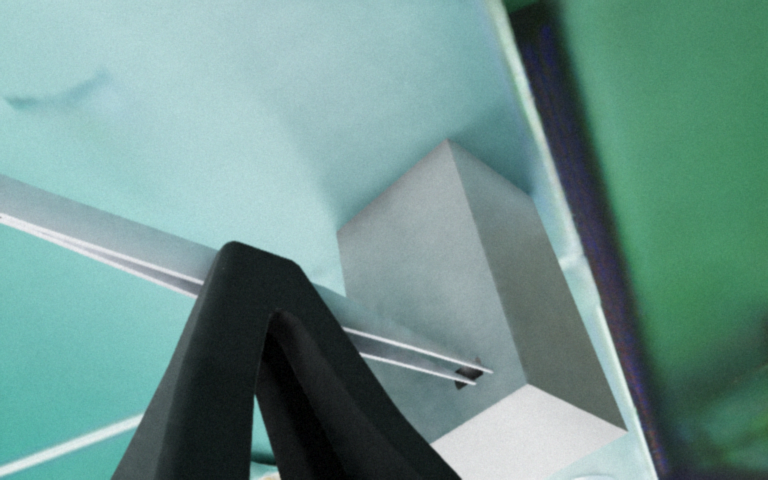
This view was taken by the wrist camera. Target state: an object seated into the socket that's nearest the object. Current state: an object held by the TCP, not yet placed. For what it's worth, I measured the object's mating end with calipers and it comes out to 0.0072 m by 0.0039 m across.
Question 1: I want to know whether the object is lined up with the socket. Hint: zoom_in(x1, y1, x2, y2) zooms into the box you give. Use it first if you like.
zoom_in(350, 260, 570, 480)
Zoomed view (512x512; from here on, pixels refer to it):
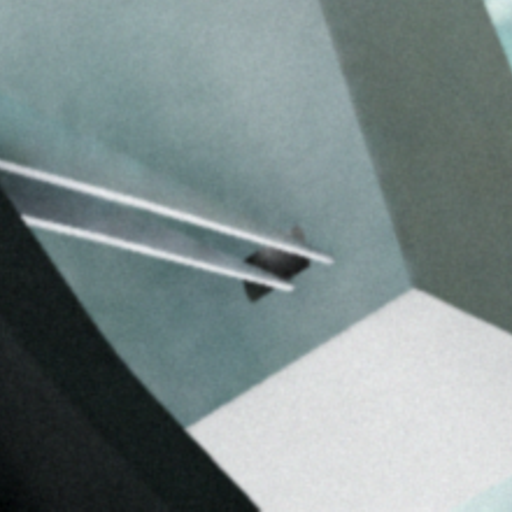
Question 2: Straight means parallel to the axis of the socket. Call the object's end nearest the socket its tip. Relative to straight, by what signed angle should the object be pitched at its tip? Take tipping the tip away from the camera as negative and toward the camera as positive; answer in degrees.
-2°
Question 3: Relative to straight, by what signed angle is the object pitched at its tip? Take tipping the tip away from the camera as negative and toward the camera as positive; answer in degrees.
+2°
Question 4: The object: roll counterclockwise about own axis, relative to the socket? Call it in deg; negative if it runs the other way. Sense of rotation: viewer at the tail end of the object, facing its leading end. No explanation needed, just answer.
-2
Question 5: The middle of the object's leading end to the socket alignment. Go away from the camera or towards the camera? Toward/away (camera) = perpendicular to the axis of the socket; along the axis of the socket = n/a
away
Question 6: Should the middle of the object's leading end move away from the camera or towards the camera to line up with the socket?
away
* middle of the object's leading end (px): (311, 273)
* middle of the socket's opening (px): (274, 264)
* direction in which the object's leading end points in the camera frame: [0.74, 0.35, 0.57]
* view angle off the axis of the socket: 44°
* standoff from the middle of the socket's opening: 2.9 mm
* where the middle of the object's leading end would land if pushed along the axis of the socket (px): (331, 282)
